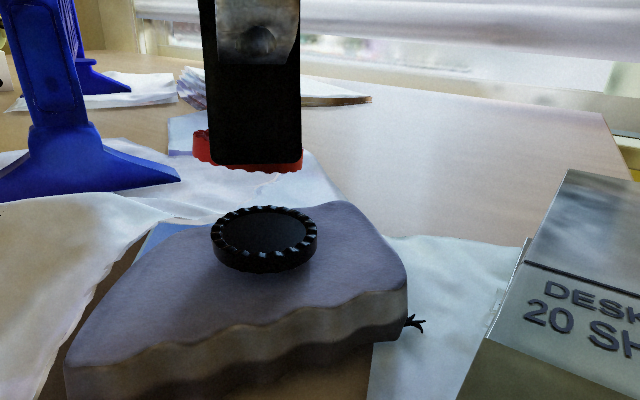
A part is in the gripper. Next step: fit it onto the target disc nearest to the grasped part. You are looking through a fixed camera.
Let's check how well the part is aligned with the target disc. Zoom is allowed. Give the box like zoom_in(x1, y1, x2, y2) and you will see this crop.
zoom_in(130, 100, 370, 340)
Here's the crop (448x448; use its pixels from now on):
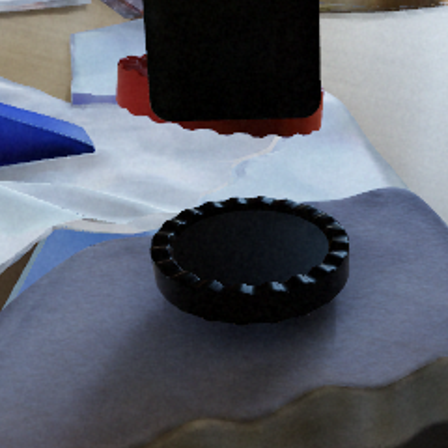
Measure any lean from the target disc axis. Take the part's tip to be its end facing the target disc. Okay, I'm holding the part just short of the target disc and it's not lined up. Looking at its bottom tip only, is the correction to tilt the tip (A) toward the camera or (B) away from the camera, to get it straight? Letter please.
B
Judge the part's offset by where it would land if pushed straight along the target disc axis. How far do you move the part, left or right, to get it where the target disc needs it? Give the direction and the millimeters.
4.1 mm right
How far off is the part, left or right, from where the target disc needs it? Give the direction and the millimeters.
4.1 mm left
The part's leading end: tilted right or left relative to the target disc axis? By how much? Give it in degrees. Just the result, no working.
left, 8.3°
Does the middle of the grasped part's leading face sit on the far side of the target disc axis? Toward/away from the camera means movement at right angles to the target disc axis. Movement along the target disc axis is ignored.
yes
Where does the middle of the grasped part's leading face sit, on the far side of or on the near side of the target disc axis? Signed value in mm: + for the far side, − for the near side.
+5.5
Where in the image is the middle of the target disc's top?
[251, 237]
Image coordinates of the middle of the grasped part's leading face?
[221, 113]
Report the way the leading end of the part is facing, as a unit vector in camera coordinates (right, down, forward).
[-0.16, 0.95, 0.26]
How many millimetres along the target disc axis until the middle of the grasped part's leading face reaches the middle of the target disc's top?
19.0 mm
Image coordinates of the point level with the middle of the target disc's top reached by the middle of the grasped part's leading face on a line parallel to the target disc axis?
[225, 222]
